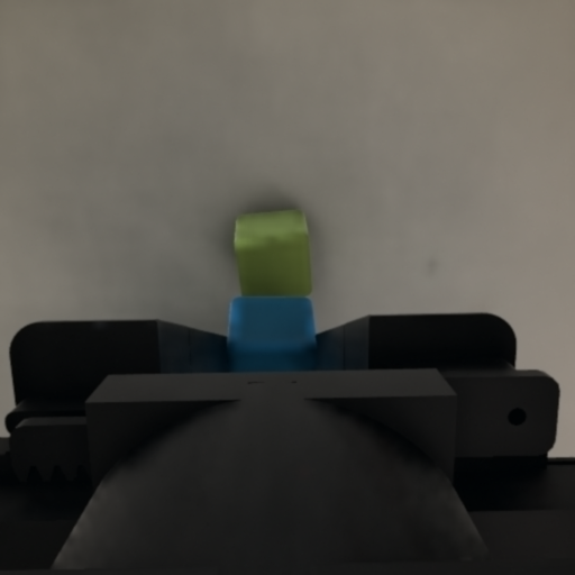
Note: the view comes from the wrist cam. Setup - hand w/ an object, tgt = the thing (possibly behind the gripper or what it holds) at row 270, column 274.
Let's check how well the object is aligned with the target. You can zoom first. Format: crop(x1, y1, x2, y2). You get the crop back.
crop(150, 190, 380, 420)
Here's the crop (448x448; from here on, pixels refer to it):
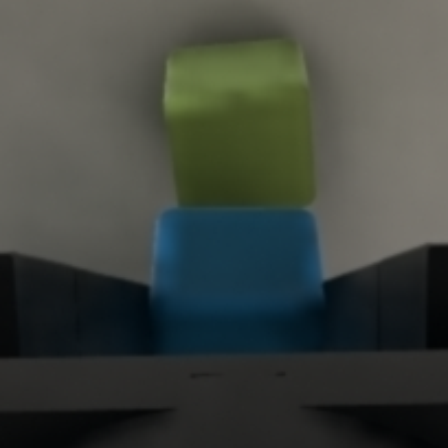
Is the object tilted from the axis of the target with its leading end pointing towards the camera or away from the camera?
Towards
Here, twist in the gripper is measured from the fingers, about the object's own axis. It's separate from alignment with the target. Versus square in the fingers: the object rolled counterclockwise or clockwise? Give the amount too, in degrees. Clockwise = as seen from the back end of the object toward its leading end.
2° clockwise
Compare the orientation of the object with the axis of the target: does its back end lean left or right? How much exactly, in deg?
1° left
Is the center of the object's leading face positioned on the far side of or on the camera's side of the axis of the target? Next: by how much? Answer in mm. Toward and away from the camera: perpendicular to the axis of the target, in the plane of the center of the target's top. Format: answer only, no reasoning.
9.6 mm to the far side
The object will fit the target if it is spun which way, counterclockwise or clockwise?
counterclockwise
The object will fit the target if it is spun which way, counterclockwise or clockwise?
counterclockwise
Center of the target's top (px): [242, 157]
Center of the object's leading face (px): [236, 262]
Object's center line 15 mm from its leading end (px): [237, 320]
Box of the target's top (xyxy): [165, 90, 315, 221]
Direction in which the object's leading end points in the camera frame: [-0.03, -0.56, 0.83]
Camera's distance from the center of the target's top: 20.0 cm
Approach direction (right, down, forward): [-0.05, -0.49, 0.87]
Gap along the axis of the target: 20.7 mm
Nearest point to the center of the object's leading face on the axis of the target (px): [245, 214]
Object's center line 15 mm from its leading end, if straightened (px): [238, 313]
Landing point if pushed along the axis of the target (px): [233, 203]
